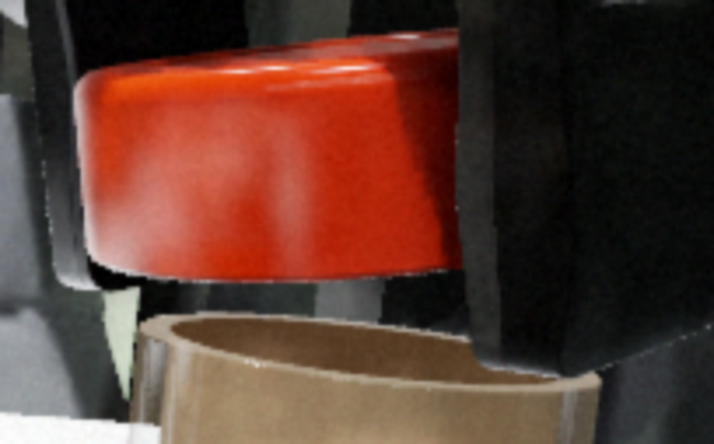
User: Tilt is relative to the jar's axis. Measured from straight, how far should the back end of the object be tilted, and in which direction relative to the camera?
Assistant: 6.9°, away from the camera
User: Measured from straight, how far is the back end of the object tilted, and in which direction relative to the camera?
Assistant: 6.9°, toward the camera
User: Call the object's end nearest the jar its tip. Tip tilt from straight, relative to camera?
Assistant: 6.9° away from the camera.
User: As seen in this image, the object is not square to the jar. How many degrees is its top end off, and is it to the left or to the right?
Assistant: 9.9 degrees, to the left
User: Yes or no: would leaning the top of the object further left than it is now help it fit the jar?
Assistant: no
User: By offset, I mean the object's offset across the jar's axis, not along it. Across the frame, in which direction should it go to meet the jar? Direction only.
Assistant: right
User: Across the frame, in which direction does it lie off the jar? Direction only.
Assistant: left
